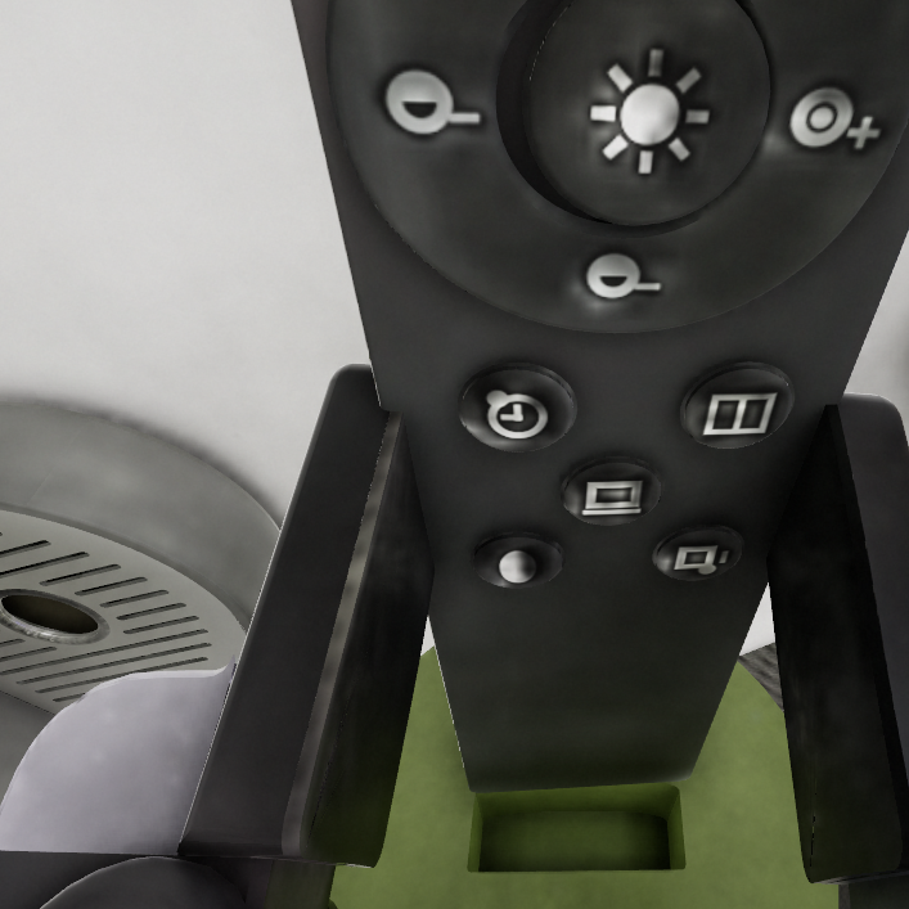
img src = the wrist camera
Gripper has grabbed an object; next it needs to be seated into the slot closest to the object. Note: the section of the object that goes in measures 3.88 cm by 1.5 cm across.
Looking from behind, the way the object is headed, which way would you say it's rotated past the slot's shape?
Counterclockwise.
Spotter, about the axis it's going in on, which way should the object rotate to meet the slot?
Clockwise
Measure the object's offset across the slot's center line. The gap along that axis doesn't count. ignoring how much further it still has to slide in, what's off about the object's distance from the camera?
it's too far
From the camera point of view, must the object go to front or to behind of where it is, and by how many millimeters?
To front, 9.1 mm
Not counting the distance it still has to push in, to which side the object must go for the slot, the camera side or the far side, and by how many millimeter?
To the camera side, 9.1 mm.
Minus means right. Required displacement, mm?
-0.8 mm
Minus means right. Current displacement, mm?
0.8 mm
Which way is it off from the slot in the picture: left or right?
Left
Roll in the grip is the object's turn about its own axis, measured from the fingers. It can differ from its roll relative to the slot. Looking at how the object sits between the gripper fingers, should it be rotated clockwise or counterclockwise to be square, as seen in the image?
Clockwise
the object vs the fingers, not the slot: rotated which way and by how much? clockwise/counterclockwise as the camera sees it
counterclockwise, 5°
